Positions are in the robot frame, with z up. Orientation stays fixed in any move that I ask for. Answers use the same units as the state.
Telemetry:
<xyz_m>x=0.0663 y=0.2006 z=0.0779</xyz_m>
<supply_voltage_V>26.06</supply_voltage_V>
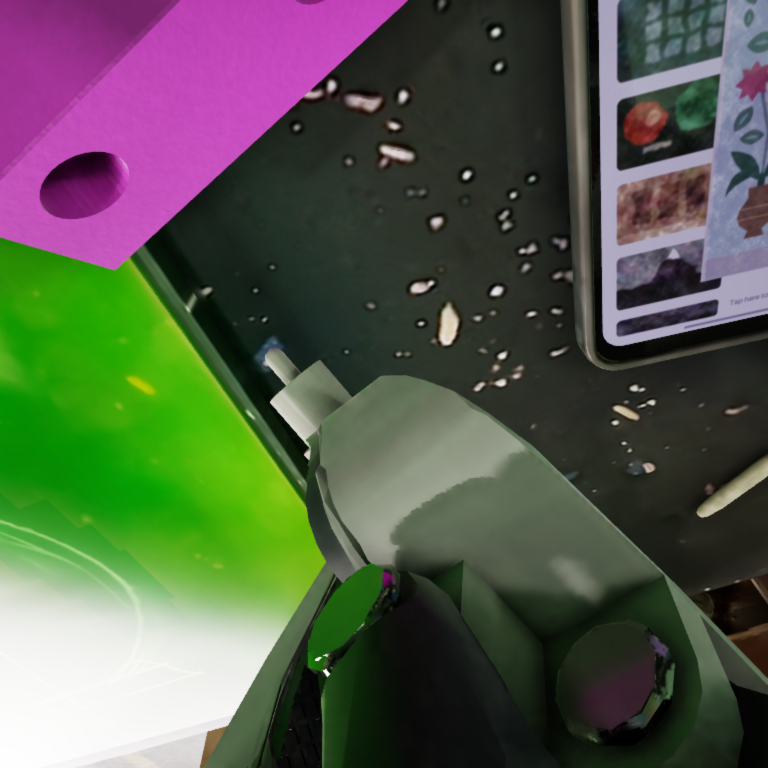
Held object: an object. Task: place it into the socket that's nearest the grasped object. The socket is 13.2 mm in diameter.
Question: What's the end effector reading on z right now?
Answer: 0.0779 m
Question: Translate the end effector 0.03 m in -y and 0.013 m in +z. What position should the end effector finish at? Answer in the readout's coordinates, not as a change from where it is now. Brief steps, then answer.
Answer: Now at x=0.0663 y=0.2006 z=0.0779
Move by x=0.0000 y=-0.0300 z=0.0130
x: 0.0663 + 0.0000 = 0.0663
y: 0.2006 - 0.0300 = 0.1706
z: 0.0779 + 0.0130 = 0.0909
So: x=0.0663 y=0.1706 z=0.0909
